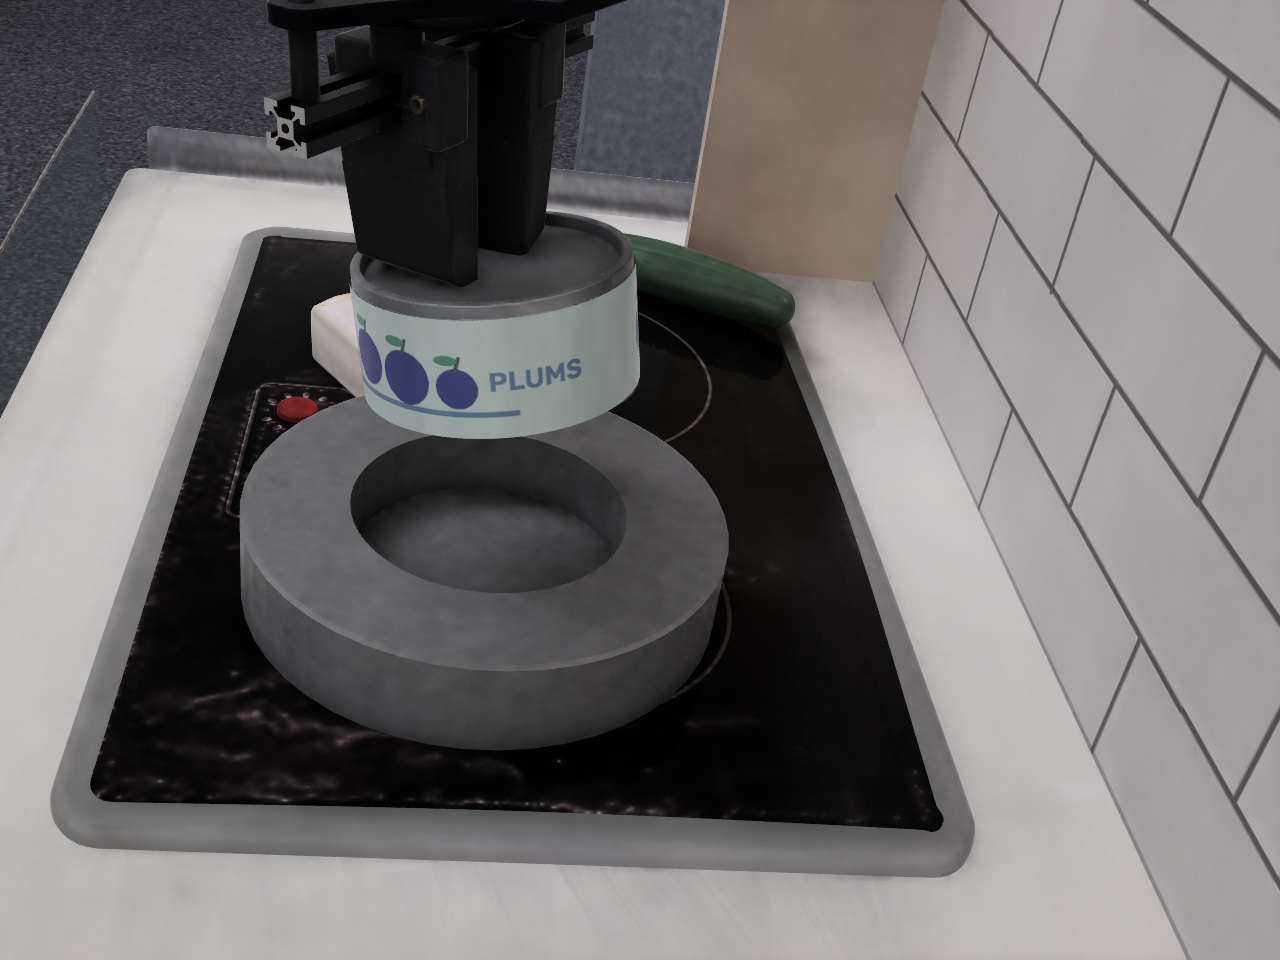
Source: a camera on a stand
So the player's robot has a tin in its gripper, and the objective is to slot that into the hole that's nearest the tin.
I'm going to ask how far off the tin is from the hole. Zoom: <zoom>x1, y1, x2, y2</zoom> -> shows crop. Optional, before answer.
<zoom>180, 140, 740, 700</zoom>
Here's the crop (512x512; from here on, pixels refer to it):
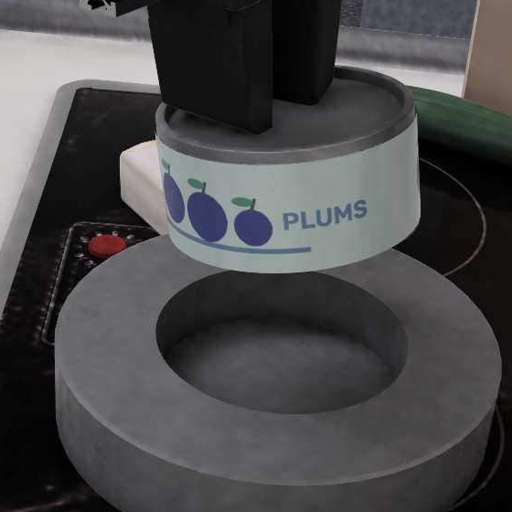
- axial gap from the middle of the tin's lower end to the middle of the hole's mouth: 34 mm
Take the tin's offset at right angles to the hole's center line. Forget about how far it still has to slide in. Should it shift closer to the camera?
Yes
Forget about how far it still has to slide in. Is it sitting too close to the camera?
No
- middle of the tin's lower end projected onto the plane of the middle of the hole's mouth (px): (284,326)
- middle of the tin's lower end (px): (295,216)
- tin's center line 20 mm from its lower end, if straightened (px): (302,146)
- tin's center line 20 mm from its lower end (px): (288,142)
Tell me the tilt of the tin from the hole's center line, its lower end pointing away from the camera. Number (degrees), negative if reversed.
-6
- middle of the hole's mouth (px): (283,334)
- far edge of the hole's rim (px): (290,267)
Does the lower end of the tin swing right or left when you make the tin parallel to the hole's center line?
left
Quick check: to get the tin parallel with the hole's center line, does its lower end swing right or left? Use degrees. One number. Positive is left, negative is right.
+10
